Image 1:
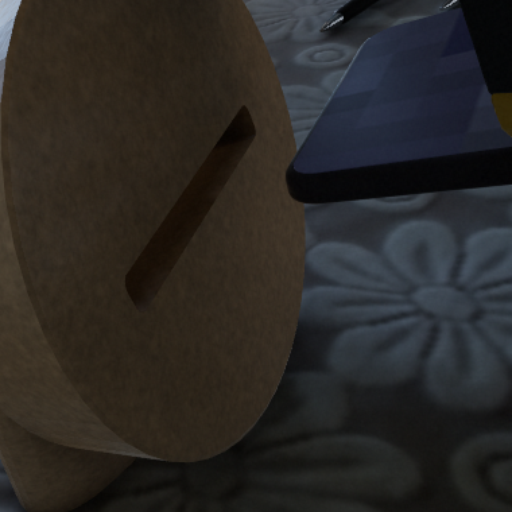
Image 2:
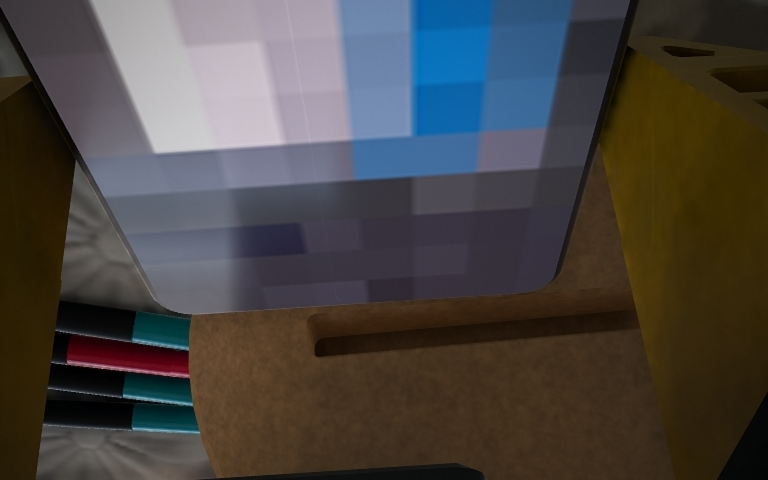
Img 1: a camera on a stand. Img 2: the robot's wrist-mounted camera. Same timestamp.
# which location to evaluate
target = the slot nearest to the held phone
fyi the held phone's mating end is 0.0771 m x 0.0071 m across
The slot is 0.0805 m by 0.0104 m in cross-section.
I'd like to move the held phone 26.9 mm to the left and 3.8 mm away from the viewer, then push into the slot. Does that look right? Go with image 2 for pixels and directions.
Not yet. That move goes the wrong way. Tilt the held phone's rear end 6° toward the viewer, pivoting on its leading end. Move the held phone 26.9 mm to the right and 3.8 mm away from the viewer. Then guide it straight in.
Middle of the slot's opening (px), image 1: (199, 196)
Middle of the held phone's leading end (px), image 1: (327, 110)
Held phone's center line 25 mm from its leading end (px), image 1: (455, 84)
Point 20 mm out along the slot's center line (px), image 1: (280, 177)
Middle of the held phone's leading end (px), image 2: (358, 292)
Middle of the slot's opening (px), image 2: (487, 319)
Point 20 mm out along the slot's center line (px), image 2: (494, 283)
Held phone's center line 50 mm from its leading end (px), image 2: (338, 126)
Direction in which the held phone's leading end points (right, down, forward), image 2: [0.03, 0.54, 0.84]
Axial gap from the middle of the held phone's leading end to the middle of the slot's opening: 23.5 mm
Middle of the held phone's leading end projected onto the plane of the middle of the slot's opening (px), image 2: (365, 334)
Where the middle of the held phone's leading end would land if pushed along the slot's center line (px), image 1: (234, 138)
